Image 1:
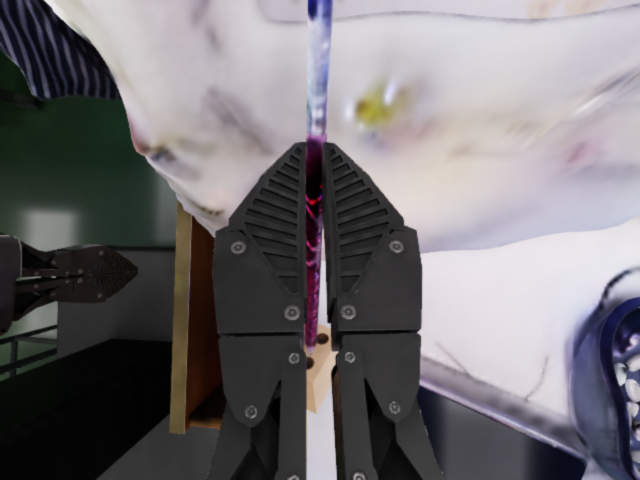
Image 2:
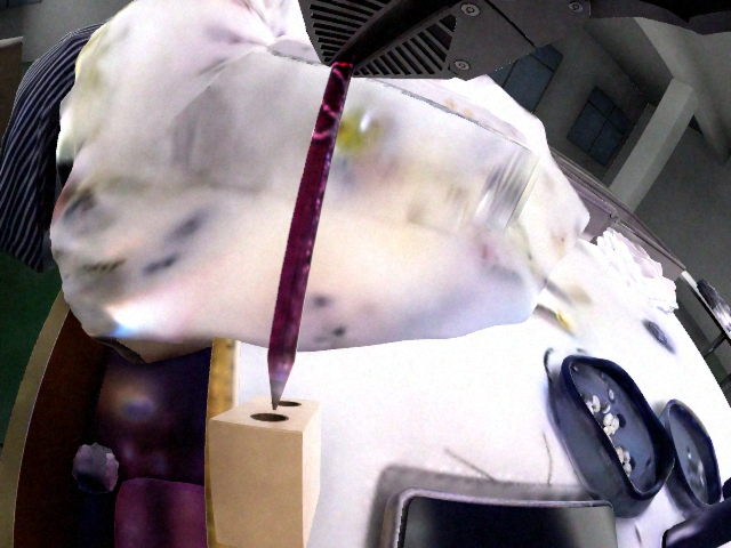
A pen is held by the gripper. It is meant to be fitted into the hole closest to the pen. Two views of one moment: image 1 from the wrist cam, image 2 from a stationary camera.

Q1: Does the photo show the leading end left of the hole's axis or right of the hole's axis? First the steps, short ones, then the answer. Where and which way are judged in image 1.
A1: Leading end at [310, 355], hole at [306, 363]
Gap along the axis ≈ 1.0 mm
Pushed straight in, it lands at [310, 356]
Its miss has a component of 4.7 px right
Scale that way ≈ 1.49 px/mm
Offset = 4.7 / 1.49 = 3.2 mm
Final answer: right
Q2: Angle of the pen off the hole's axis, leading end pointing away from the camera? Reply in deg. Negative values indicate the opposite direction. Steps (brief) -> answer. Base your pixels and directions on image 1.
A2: Leading end at [310, 355]
50 mm back along its center line: [311, 305]
If it were straight, that would be at [304, 302]
The difference has a component of 3.3 px towards the camera
At about 1.22 px/mm, that's 3.3 / 1.22 = 2.7 mm
Its rear end leans asin(2.7 / 50) = 3° that way, so its leading end points away from the camera
Final answer: +3
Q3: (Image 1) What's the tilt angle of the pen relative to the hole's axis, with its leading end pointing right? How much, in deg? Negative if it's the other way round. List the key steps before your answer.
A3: Leading end at [310, 355]
50 mm back along its center line: [311, 305]
If it were straight, that would be at [304, 302]
The difference has a component of 6.9 px right
At about 1.69 px/mm, that's 6.9 / 1.69 = 4.1 mm
Its rear end leans asin(4.1 / 50) = 5° that way, so its leading end points left
Final answer: -5
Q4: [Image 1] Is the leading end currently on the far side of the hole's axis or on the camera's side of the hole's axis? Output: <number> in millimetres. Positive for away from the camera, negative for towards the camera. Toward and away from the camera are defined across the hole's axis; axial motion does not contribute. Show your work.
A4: Image 1: leading end at [310, 355], hole at [306, 363]
Image 2: leading end at [274, 409], hole at [269, 417]
Let g be the gap along the axis, d the offset away from image 1's camera, and s the offset to the right in image 1
s ≈ 3.1 mm
In image 1 it looks 4.4 mm out along the axis: 0.58 g + 0.81 d - 0.01 s = 4.4
In image 2 it looks 2.3 mm out along the axis: 0.97 g + 0.21 d + 0.08 s = 2.3
Solving: g = 1.1 mm, d = 4.7 mm
Final answer: +4.7
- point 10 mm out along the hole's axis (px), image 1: [305, 353]
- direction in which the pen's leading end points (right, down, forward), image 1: [-0.03, 0.80, 0.60]
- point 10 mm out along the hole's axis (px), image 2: [270, 381]
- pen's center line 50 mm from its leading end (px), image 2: [301, 240]
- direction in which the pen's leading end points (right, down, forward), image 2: [-0.13, 0.97, -0.22]
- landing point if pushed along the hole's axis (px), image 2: [274, 413]
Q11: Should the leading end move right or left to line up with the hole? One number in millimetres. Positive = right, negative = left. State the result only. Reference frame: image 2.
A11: -1.2
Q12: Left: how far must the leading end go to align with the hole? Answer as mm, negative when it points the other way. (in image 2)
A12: +1.2
